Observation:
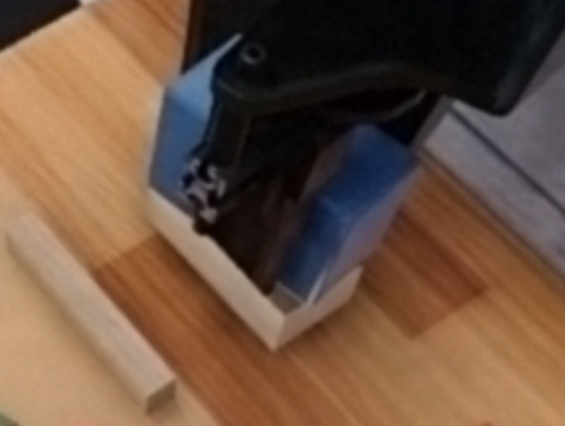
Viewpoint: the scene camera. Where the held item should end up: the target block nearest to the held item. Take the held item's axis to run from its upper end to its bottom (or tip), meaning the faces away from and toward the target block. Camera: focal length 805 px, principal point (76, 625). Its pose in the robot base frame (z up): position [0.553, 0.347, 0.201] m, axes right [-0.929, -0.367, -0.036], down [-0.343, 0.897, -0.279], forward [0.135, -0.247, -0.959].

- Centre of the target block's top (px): (253, 218)
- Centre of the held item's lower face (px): (259, 217)
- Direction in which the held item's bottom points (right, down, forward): [-0.03, 0.35, 0.94]
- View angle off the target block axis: 44°
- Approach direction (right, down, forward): [0.04, 0.28, 0.96]
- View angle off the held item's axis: 49°
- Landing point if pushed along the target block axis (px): (257, 226)

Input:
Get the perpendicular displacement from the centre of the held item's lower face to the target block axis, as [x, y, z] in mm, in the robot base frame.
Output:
[1.6, -2.3, 0.0]

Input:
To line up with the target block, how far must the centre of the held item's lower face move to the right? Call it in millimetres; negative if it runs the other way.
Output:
-1.3

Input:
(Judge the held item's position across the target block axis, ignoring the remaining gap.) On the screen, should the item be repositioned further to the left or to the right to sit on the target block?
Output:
It should be repositioned further to the left.

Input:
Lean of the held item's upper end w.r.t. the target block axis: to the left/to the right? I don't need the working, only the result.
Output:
Right

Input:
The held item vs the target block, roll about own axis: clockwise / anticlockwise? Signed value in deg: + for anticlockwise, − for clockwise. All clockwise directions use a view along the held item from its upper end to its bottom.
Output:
9

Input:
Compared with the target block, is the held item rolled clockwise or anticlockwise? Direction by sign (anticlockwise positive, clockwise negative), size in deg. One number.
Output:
9

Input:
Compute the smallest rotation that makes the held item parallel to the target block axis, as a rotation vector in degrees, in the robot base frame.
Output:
[-5, 2, 0]

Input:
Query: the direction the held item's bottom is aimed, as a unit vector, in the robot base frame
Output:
[0.03, 0.09, -1.00]

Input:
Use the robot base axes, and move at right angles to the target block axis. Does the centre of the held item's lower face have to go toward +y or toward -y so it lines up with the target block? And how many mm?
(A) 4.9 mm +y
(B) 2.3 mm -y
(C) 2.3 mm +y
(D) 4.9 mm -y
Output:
B

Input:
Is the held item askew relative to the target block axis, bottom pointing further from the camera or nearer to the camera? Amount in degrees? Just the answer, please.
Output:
Nearer, 5°

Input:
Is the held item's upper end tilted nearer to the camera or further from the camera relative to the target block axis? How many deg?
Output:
Further, 5°
